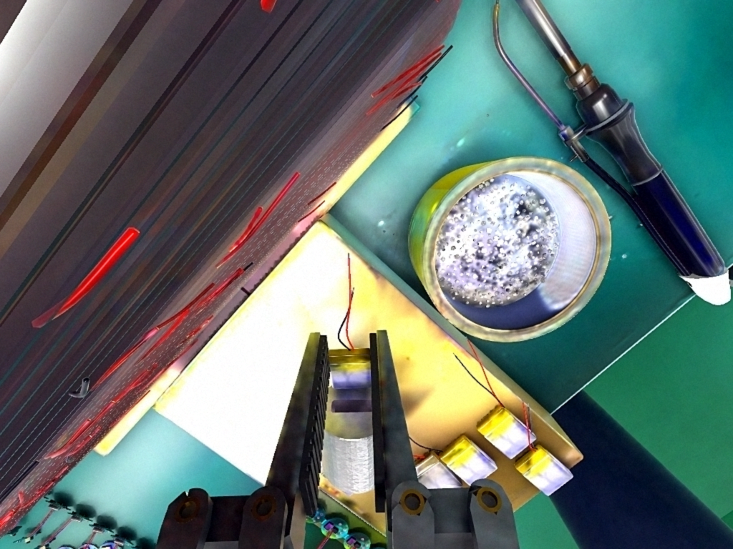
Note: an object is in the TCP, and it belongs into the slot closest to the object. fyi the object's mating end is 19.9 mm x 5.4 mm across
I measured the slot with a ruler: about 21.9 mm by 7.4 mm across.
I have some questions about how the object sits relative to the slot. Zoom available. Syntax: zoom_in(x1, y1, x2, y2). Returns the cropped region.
zoom_in(260, 260, 450, 450)
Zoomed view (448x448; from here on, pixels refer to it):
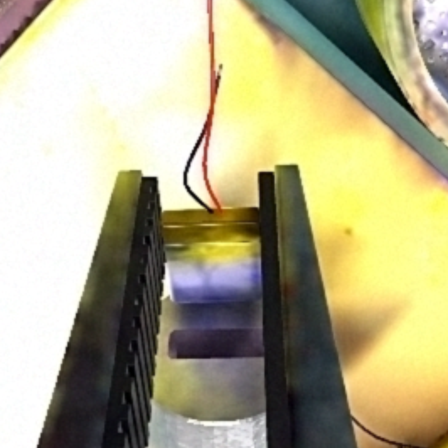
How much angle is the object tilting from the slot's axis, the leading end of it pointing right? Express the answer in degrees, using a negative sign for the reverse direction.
1
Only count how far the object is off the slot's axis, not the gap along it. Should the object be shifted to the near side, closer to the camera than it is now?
Yes
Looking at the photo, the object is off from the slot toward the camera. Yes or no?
No
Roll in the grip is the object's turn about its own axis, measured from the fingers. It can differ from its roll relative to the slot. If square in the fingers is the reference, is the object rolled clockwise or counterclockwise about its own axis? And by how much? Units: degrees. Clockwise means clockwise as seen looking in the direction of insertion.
0°
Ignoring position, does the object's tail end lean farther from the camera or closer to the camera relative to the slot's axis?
Closer
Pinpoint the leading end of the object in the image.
x=218, y=292
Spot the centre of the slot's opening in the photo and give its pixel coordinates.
x=222, y=343
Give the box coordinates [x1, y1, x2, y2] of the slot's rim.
[166, 328, 277, 359]
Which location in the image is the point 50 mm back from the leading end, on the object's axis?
x=203, y=146
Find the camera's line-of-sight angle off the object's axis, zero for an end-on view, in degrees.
29°
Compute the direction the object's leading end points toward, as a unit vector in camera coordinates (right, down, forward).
[0.02, 0.72, 0.69]
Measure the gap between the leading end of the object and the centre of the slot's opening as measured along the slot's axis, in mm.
2 mm
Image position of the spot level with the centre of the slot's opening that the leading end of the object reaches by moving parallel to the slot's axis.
x=218, y=298
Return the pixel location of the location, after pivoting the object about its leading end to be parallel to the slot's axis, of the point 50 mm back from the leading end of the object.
x=206, y=90
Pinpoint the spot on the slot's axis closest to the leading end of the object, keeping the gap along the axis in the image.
x=222, y=337
